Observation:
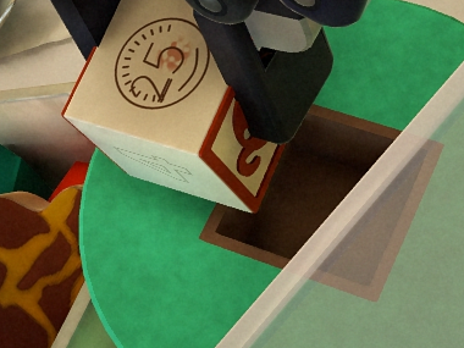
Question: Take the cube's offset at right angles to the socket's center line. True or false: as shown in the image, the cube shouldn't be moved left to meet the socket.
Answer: True
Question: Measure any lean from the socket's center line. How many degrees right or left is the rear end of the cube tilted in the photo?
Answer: 12° left.
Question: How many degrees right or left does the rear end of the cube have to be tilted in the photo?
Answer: 12° right.
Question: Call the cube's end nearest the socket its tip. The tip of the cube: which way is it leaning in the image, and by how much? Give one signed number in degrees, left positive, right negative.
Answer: -12°
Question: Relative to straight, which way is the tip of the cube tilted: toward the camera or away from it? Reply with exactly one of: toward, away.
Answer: away
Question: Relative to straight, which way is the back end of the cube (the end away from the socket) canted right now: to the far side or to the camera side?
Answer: Camera side
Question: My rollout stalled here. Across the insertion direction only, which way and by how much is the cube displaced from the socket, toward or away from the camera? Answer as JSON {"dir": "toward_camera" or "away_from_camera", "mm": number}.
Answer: {"dir": "away_from_camera", "mm": 14.7}
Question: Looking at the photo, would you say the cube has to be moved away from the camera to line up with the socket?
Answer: No
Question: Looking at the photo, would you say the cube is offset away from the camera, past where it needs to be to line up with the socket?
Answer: Yes
